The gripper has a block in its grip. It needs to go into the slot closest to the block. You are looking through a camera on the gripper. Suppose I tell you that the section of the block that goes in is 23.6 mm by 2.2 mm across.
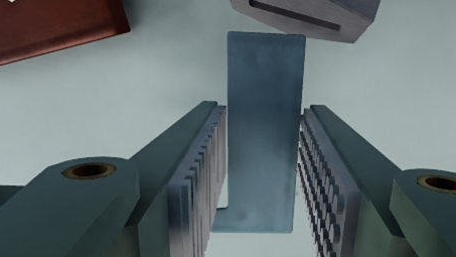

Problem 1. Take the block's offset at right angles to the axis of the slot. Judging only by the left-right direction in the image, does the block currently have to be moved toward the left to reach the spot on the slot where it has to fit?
No
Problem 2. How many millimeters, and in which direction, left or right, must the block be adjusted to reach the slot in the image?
6.4 mm, right
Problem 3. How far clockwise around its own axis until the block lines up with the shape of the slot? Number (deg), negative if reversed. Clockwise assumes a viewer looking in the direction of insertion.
-9
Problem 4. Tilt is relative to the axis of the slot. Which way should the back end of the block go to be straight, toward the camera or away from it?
Toward the camera, by 13°.
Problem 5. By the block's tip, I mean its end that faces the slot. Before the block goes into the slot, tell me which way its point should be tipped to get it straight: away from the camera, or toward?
Away
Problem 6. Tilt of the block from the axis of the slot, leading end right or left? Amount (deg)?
left, 12°
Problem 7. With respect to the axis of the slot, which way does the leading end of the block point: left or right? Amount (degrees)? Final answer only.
left, 12°
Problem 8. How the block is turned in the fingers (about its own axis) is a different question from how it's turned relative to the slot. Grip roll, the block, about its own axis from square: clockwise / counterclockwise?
clockwise
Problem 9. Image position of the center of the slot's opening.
[294, 15]
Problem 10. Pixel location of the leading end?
[267, 32]
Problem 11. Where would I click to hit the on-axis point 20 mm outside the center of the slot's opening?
[275, 84]
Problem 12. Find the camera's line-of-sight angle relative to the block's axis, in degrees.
90°
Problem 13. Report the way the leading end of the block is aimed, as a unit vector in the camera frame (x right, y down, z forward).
[0.07, -0.93, -0.36]
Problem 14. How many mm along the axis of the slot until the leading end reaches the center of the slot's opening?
6.6 mm
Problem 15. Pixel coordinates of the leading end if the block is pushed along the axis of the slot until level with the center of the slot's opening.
[273, 8]
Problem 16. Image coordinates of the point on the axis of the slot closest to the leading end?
[288, 38]
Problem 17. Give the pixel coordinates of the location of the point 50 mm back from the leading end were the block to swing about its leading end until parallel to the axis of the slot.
[220, 197]
